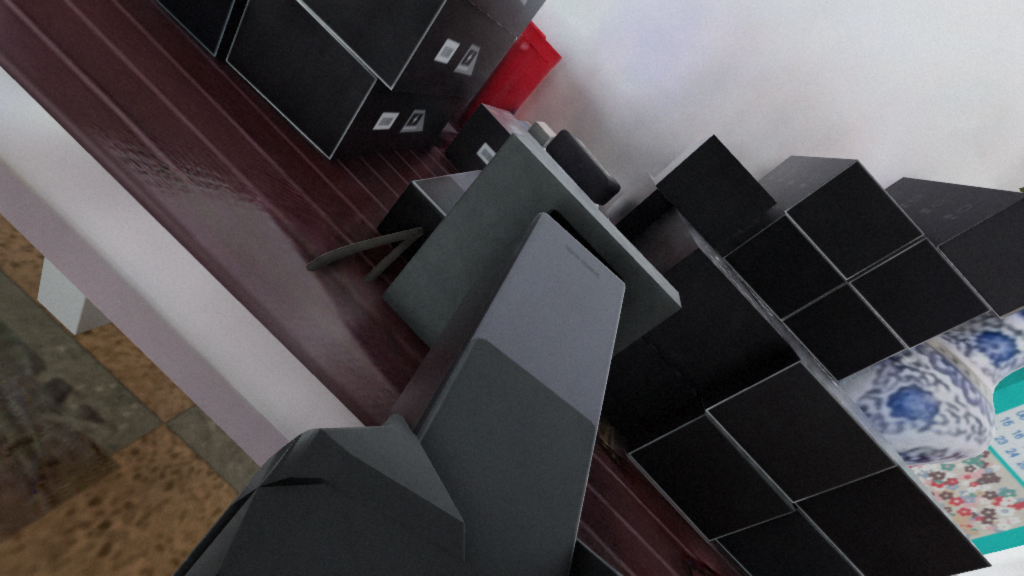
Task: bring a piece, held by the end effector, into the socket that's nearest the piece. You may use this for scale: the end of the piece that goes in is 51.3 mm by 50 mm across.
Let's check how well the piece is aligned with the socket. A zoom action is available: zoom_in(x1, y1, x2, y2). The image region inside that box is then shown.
zoom_in(290, 26, 840, 576)
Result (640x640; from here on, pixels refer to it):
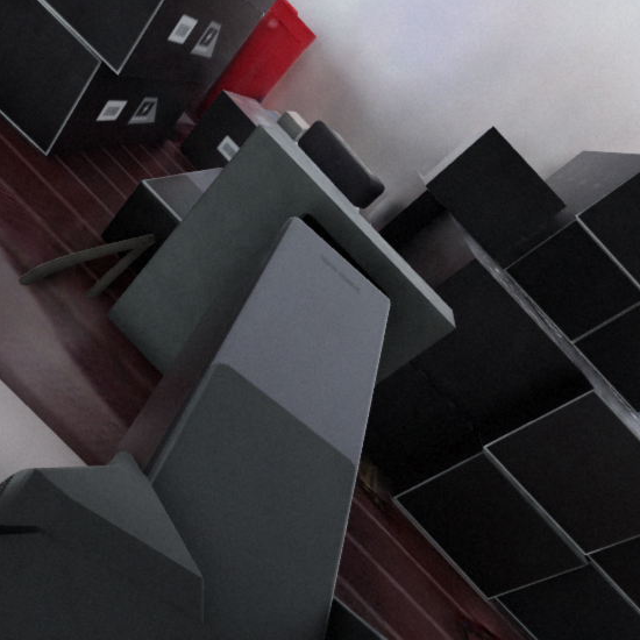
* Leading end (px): [304, 289]
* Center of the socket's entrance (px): [307, 293]
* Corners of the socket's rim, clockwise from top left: [306, 209], [392, 299], [308, 367], [231, 287]
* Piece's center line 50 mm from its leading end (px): [264, 380]
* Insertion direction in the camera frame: [0.32, -0.31, 0.89]
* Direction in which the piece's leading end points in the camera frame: [0.33, -0.63, 0.70]
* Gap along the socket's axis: 15 mm
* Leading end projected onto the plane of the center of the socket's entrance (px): [311, 280]
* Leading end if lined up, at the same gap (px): [299, 303]
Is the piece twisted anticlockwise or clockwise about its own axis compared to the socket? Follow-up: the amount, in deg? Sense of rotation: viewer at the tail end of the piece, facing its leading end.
Clockwise, 1°
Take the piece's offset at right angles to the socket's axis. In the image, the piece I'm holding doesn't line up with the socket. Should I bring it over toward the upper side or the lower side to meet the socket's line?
lower
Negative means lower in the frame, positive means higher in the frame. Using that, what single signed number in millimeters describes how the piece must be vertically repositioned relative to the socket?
-6 mm
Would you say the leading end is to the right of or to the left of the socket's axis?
Right
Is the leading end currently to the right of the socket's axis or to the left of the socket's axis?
Right
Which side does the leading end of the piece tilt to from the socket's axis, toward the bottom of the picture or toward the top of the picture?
Up
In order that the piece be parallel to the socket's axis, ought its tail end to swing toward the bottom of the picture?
No
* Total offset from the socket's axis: 6 mm
